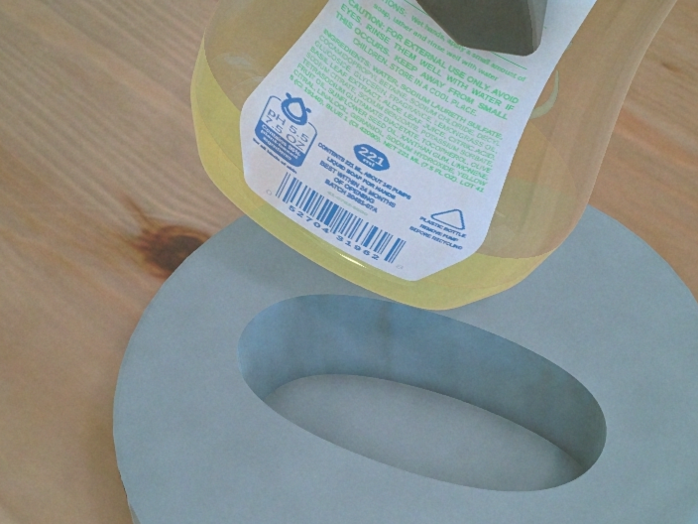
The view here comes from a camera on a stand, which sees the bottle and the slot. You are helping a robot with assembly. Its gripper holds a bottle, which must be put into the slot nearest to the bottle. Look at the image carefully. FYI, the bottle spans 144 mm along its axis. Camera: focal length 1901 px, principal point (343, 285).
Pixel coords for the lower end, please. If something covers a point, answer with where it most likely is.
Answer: (349, 194)

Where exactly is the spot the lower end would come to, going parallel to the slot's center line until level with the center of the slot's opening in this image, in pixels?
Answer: (357, 283)

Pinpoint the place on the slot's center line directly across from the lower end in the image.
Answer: (412, 300)

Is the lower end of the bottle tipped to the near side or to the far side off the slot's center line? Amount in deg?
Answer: 15° to the far side

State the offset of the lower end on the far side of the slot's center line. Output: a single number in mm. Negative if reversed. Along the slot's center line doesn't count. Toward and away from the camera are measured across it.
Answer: 28.3

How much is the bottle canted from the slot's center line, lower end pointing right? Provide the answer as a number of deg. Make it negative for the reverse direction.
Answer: -19

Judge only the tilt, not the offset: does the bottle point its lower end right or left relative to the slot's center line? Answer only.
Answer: left

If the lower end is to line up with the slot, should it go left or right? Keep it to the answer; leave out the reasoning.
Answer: right

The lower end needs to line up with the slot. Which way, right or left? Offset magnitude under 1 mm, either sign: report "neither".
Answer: right

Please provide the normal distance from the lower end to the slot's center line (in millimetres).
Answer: 30.1

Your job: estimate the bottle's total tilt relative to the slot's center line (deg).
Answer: 24
